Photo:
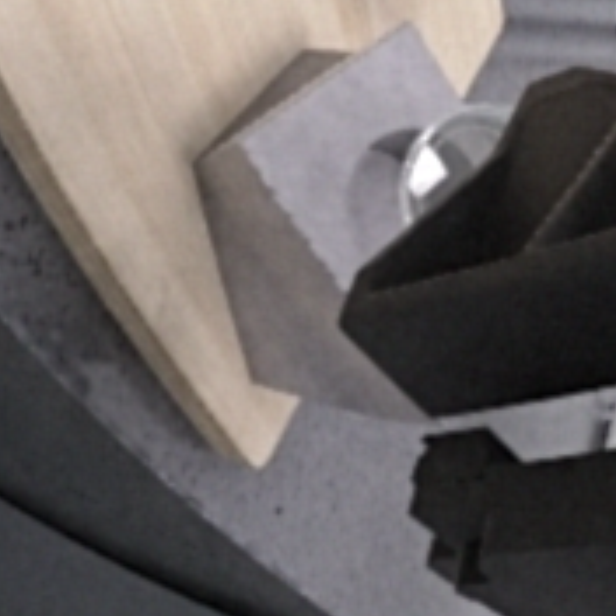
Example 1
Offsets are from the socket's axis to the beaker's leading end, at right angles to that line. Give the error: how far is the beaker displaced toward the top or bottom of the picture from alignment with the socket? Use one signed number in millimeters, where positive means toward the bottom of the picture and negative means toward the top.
-3.2 mm
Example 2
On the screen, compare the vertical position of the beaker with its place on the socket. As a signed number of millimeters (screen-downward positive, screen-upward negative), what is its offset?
-3.2 mm
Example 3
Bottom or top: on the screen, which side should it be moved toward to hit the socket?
bottom
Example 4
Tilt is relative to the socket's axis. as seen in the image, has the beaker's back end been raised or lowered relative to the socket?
it's been lowered.
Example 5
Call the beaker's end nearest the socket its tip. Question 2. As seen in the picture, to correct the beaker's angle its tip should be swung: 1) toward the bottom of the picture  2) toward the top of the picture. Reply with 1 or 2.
1
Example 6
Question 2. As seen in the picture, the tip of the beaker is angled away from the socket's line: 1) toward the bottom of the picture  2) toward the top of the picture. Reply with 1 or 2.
2
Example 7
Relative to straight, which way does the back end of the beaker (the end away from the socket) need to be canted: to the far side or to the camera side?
Far side
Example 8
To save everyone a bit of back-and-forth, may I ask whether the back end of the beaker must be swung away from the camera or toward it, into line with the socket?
Away
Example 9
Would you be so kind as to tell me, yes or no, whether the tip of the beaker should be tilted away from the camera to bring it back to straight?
No
